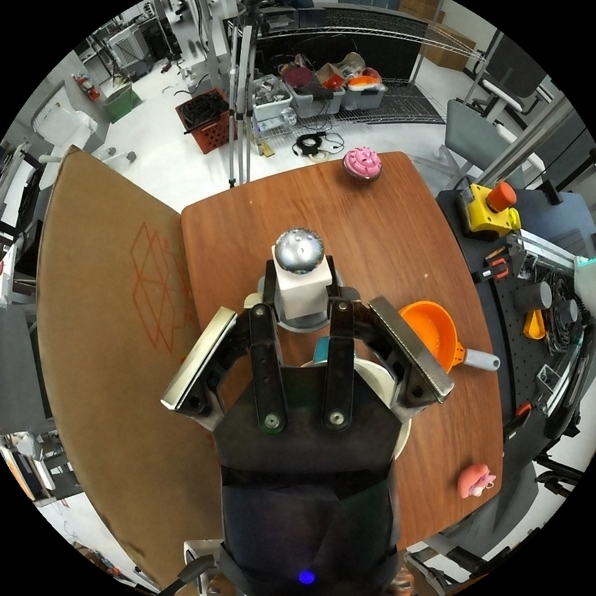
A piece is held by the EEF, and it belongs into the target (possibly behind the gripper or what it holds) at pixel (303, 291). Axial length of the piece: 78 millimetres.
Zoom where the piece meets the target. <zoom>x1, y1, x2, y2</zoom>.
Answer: <zoom>240, 200, 400, 360</zoom>
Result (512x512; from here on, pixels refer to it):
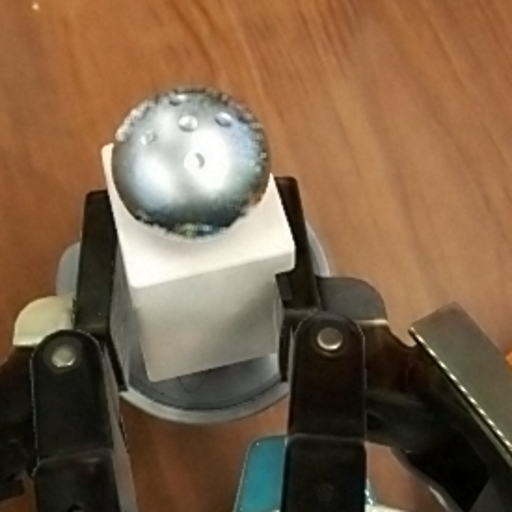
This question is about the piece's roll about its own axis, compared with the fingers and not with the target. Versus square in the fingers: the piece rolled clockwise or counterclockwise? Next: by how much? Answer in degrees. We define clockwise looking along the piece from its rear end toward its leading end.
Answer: counterclockwise, 10°
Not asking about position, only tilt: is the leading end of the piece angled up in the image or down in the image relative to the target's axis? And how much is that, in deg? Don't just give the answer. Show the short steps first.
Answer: Leading end at (204, 300)
50 mm back along its center line: (195, 209)
If it were straight, that would be at (204, 249)
The difference has a component of 40.3 px up in the image
At about 5.34 px/mm, that's 40.3 / 5.34 = 7.5 mm
Its rear end leans asin(7.5 / 50) = 9° that way, so its leading end points down in the image
Answer: down, 9°
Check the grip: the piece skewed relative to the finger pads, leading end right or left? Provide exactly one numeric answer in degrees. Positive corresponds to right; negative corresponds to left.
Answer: -1
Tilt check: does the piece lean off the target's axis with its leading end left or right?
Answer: right
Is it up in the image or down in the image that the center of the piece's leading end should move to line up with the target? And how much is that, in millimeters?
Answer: up, 2.7 mm
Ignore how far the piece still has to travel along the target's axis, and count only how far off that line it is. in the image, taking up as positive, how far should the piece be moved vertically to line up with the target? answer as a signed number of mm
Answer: +2.7 mm
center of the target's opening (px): (204, 292)
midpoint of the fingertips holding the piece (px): (193, 214)
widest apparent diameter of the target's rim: 235 px
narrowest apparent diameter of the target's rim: 226 px
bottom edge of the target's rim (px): (204, 411)
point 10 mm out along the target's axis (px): (204, 284)
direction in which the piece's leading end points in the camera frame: [0.06, 0.31, 0.95]
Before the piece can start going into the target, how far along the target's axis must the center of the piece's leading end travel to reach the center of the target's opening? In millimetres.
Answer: Hard to tell from nearly end-on: about 0 to 12 mm. A look from the side would settle it.
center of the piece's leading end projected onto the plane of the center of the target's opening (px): (204, 303)
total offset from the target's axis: 2.7 mm
